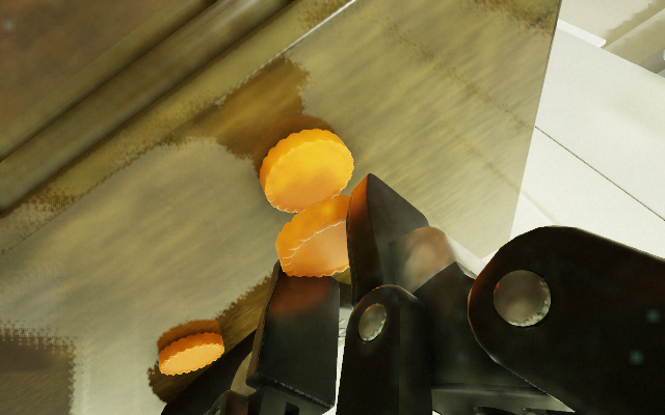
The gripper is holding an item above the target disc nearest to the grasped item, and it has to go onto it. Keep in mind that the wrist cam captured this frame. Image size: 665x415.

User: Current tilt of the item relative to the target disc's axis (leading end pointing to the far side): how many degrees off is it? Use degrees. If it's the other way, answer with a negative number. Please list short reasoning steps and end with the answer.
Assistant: If it were straight, the item would be seen about 58° from end-on
It's seen about 62° from end-on
Its back end leans 62 - 58 = 4° to the far side, so its leading end points to the near side
=> -4

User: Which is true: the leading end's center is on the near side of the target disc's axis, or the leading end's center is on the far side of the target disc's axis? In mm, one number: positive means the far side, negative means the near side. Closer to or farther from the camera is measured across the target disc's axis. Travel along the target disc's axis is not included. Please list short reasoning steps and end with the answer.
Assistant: Leading end at (330, 229), target disc at (311, 180)
Gap along the axis ≈ 23.2 mm
Pushed straight on, it lands at (301, 177)
Its miss has a component of 8.0 px to the near side
Scale that way ≈ 2.05 px/mm
Offset = 8.0 / 2.05 = 3.9 mm
=> -3.9

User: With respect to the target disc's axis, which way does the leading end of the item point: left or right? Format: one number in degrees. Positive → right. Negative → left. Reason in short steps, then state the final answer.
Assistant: Leading end at (330, 229)
10 mm back along its center line: (343, 260)
If it were straight, that would be at (345, 257)
The difference has a component of 3.2 px left
At about 3.77 px/mm, that's 3.2 / 3.77 = 0.8 mm
Its back end leans asin(0.8 / 10) = 5° that way, so its leading end points right
=> 5
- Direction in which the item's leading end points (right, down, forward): [-0.35, -0.77, 0.53]
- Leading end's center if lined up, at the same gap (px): (341, 232)
